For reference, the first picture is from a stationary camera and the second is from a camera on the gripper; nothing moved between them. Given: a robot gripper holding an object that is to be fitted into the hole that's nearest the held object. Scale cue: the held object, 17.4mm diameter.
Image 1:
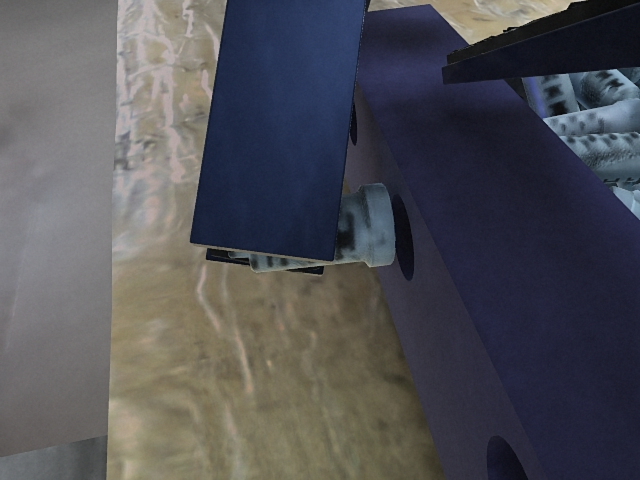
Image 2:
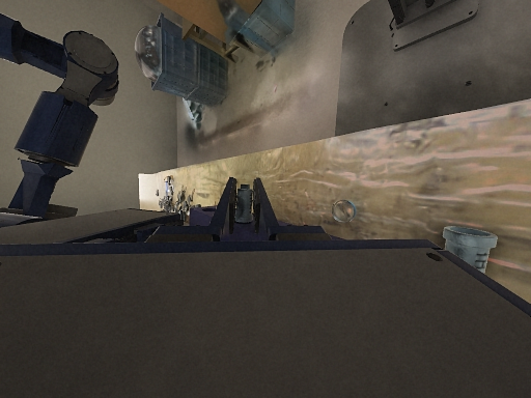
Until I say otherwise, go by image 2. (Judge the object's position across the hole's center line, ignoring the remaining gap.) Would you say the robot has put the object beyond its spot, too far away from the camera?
No
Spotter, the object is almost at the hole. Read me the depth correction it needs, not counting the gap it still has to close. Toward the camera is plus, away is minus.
-3 mm
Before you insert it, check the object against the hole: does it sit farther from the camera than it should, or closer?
Closer
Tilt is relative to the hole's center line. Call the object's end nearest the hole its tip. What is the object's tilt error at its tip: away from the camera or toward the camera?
The tip is off by 2° away from the camera.
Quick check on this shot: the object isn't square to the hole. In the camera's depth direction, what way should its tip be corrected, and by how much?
Toward the camera, 2°
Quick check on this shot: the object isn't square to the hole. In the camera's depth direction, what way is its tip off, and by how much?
Away from the camera, 2°
